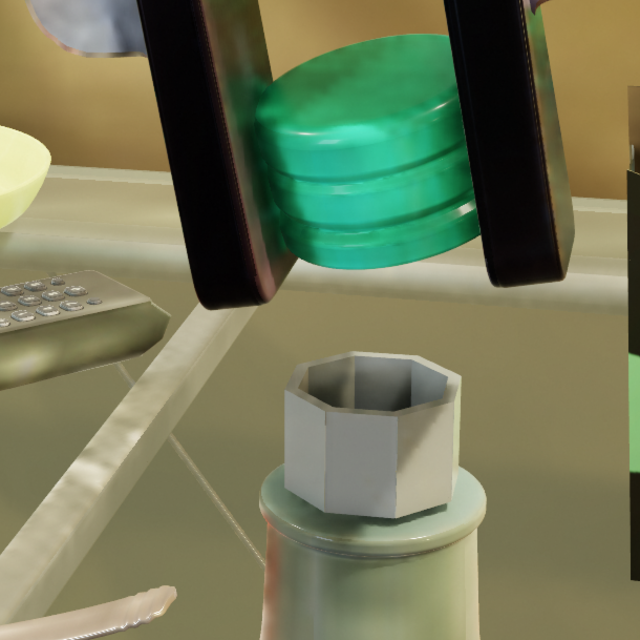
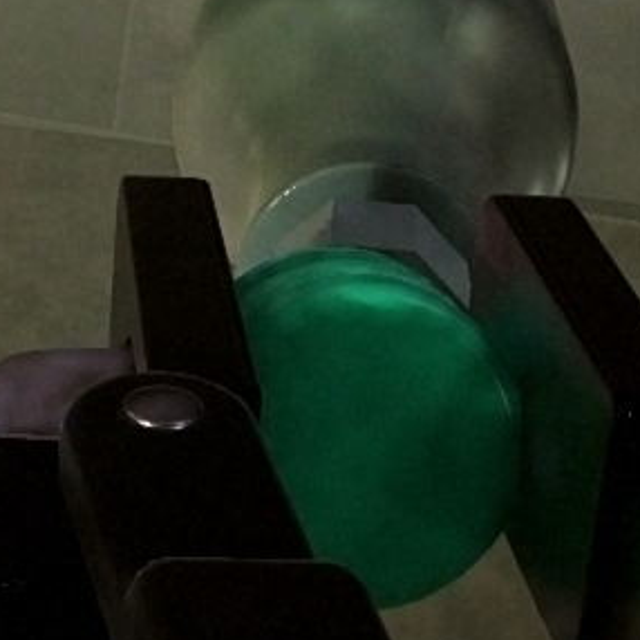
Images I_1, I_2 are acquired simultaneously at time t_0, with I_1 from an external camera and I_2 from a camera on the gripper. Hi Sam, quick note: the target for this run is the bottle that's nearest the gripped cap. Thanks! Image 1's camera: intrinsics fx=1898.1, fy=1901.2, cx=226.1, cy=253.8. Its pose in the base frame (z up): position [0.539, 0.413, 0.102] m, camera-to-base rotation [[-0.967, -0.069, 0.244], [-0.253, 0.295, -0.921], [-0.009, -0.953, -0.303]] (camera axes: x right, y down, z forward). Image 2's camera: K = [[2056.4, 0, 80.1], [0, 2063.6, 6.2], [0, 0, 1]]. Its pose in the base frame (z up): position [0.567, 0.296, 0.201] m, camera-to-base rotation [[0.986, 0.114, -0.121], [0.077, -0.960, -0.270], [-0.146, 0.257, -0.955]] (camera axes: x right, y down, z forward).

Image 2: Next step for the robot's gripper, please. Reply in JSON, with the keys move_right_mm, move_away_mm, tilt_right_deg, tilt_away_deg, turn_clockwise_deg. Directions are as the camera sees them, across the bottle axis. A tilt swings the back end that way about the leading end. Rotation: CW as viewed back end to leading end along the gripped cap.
{"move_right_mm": 3.0, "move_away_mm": 4.5, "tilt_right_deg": -12, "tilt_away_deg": 11, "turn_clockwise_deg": 0}
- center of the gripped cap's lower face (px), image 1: [399, 212]
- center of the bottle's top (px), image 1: [374, 382]
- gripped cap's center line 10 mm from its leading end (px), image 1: [379, 127]
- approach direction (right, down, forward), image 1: [0.01, 0.95, 0.30]
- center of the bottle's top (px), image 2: [364, 344]
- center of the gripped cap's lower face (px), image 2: [327, 398]
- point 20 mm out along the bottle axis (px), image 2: [361, 444]
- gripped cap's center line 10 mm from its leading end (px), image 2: [352, 432]
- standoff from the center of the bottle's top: 0.0212 m
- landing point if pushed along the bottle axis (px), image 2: [334, 296]
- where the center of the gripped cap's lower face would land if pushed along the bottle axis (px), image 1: [396, 398]
